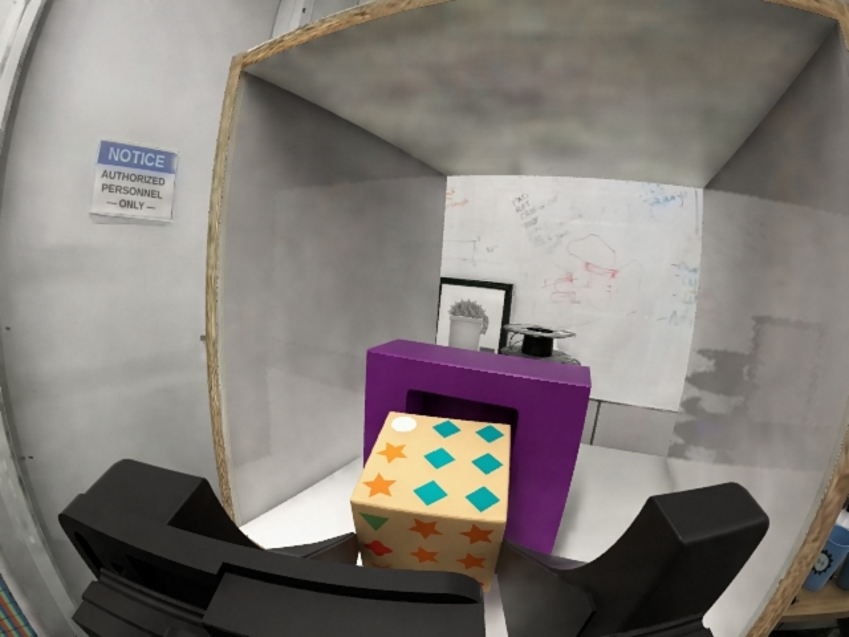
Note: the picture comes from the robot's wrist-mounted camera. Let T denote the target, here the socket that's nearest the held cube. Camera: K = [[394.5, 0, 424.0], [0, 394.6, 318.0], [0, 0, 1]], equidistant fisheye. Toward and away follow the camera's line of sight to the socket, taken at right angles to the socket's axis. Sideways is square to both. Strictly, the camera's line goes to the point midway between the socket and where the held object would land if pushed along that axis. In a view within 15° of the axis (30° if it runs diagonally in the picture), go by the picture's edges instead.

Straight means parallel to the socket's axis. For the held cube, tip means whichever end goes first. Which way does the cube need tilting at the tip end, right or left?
Right

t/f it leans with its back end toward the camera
false
